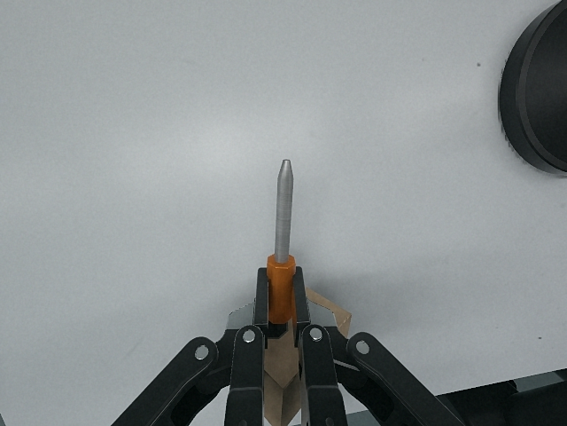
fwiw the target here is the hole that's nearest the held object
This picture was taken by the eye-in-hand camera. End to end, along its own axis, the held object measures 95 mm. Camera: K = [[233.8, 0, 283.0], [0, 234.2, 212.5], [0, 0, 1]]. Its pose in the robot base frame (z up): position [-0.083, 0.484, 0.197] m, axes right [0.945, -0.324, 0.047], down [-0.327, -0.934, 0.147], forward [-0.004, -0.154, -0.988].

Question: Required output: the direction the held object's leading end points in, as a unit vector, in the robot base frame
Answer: [-0.35, -0.91, -0.21]
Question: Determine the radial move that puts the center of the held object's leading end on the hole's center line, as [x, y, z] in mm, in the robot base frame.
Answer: [-3.8, 0.7, 3.3]
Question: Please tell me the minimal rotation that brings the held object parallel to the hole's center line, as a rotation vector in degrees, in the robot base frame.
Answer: [0, 0, 0]
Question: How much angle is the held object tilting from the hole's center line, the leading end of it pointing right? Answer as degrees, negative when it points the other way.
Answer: 0
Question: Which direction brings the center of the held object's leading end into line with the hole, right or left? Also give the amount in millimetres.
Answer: 4 mm left
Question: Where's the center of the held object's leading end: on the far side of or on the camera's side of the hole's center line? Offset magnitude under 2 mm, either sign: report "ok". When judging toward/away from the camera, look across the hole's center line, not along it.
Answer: Far side
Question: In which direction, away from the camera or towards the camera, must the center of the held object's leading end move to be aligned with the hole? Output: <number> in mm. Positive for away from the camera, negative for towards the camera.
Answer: -4
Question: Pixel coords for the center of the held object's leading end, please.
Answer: [278, 314]
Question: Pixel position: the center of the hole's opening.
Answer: [272, 325]
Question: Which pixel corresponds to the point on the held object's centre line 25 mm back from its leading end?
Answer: [280, 281]
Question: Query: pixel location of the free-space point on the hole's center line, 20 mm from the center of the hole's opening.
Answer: [273, 299]
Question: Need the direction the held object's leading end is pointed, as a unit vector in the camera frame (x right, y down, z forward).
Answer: [-0.05, 0.93, 0.35]
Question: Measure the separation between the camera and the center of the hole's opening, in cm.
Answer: 16.0 cm
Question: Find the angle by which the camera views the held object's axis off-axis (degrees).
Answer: 46
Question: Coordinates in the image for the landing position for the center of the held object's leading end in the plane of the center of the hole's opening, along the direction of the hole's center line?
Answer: [278, 321]
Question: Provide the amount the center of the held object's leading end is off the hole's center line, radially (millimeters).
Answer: 5
